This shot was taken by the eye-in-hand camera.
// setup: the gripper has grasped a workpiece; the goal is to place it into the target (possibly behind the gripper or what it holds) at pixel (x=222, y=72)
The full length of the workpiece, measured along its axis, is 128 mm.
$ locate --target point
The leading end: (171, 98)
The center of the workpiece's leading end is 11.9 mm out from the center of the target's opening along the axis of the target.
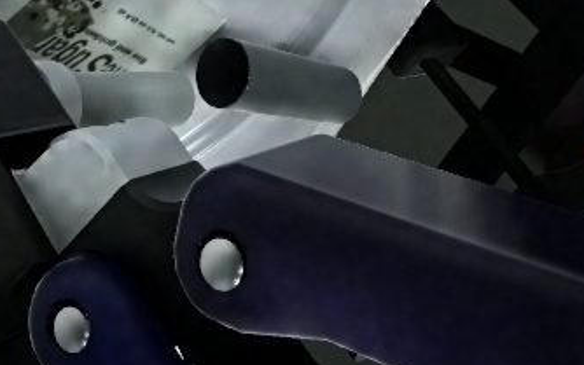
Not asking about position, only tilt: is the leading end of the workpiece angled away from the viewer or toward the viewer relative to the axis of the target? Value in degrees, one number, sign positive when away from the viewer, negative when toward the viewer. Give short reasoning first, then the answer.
If it were straight, the workpiece would be seen about 42° from end-on
It's seen about 33° from end-on
Its back end leans 42 - 33 = 9° toward the viewer, so its leading end points away from the viewer
Final answer: 9

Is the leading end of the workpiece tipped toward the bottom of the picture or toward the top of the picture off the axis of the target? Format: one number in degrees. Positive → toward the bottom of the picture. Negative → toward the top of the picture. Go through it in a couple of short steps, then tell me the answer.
Leading end at (171, 98)
30 mm back along its center line: (72, 104)
If it were straight, that would be at (54, 81)
The difference has a component of 19.6 px toward the bottom of the picture
At about 6.18 px/mm, that's 19.6 / 6.18 = 3.2 mm
Its back end leans asin(3.2 / 30) = 6° that way, so its leading end points toward the top of the picture
Final answer: -6

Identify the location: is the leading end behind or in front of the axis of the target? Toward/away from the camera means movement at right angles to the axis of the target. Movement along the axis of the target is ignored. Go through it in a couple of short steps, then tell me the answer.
Leading end at (171, 98), target at (222, 72)
Gap along the axis ≈ 11.9 mm
Pushed straight in, it lands at (210, 104)
Its miss has a component of 6.3 px away from the viewer
Scale that way ≈ 3.71 px/mm
Offset = 6.3 / 3.71 = 1.7 mm
Final answer: Behind

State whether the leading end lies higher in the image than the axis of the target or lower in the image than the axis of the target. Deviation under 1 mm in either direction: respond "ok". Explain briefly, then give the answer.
Leading end at (171, 98), target at (222, 72)
Gap along the axis ≈ 11.9 mm
Pushed straight in, it lands at (210, 104)
Its miss has a component of 34.0 px toward the bottom of the picture
Scale that way ≈ 5.0 px/mm
Offset = 34.0 / 5.0 = 6.8 mm
Final answer: Lower

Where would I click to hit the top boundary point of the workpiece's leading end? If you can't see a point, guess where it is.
(175, 70)

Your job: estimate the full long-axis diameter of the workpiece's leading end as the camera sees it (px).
57 px

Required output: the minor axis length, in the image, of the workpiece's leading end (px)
45 px

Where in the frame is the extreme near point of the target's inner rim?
(248, 76)

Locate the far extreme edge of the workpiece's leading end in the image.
(149, 95)
